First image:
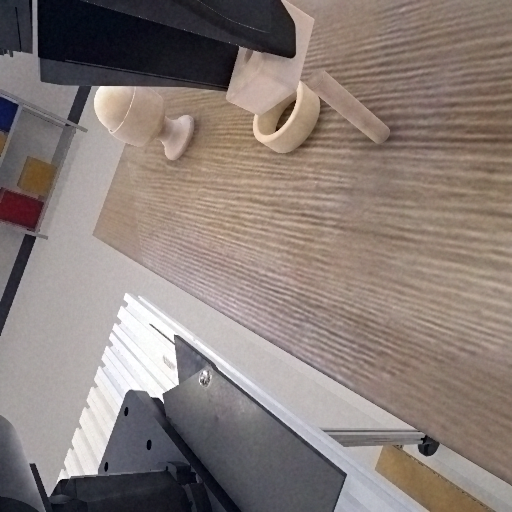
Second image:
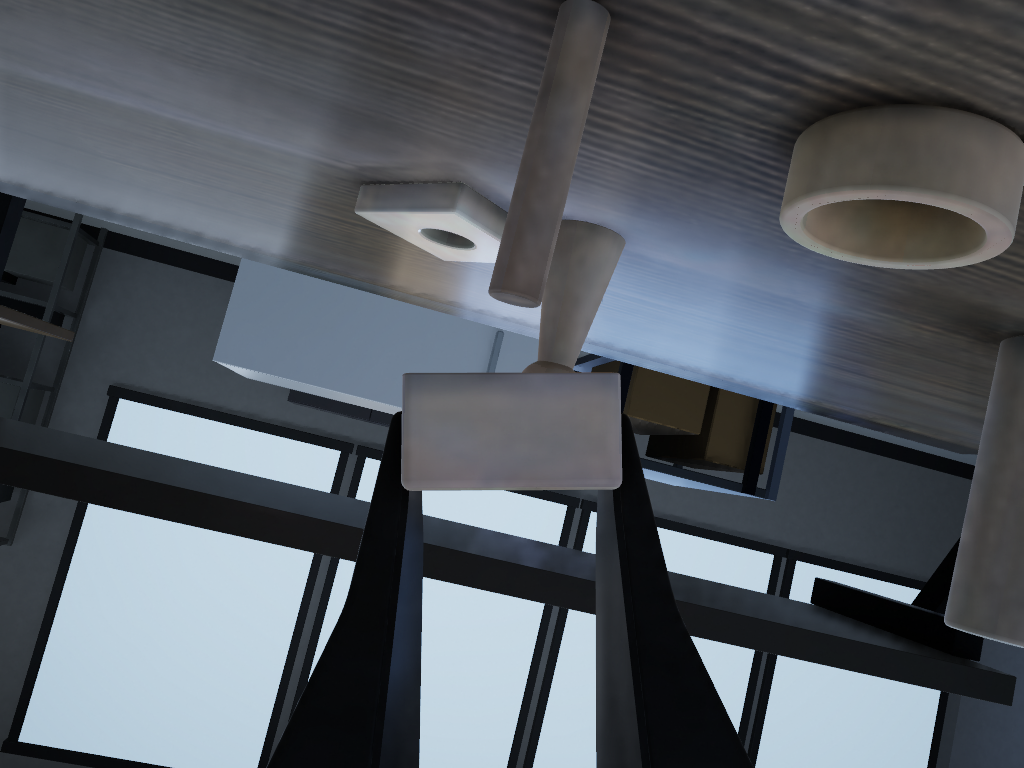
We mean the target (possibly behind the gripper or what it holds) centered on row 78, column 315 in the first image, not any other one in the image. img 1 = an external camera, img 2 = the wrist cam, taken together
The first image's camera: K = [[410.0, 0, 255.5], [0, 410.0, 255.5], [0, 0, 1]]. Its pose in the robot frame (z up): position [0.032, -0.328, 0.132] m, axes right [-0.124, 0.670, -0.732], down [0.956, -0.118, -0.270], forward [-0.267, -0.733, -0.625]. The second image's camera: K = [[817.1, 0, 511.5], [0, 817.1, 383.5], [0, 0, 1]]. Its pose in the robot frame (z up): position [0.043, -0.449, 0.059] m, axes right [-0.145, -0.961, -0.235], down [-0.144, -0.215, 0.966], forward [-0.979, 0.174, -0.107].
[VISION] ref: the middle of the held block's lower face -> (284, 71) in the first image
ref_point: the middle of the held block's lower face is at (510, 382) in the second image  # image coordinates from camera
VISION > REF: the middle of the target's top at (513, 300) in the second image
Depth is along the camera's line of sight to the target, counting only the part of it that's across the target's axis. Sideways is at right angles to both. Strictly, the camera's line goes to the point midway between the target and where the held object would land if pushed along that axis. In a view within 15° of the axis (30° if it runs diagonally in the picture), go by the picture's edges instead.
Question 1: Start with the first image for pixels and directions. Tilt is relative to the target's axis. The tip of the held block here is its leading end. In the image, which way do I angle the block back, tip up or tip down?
Tip down
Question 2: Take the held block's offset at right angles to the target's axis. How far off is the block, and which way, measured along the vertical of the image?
5.1 mm toward the bottom
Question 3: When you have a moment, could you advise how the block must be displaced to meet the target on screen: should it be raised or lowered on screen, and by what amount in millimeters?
Raised, 5.1 mm
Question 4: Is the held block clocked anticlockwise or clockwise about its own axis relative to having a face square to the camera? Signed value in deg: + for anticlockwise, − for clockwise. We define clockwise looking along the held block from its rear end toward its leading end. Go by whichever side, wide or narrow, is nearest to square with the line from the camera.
34.6
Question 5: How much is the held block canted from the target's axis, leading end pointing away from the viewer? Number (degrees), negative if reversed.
-11.0
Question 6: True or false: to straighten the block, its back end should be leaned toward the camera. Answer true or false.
true
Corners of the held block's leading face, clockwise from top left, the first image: (274, 56), (315, 17), (297, 90), (258, 118)
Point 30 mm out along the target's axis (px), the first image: (260, 32)
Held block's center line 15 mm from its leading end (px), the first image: (250, 52)
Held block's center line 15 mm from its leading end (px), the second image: (510, 482)
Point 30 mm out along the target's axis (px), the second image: (468, 485)
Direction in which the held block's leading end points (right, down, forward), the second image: [-0.01, -1.00, 0.10]
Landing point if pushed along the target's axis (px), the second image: (531, 298)
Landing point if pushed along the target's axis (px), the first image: (307, 90)
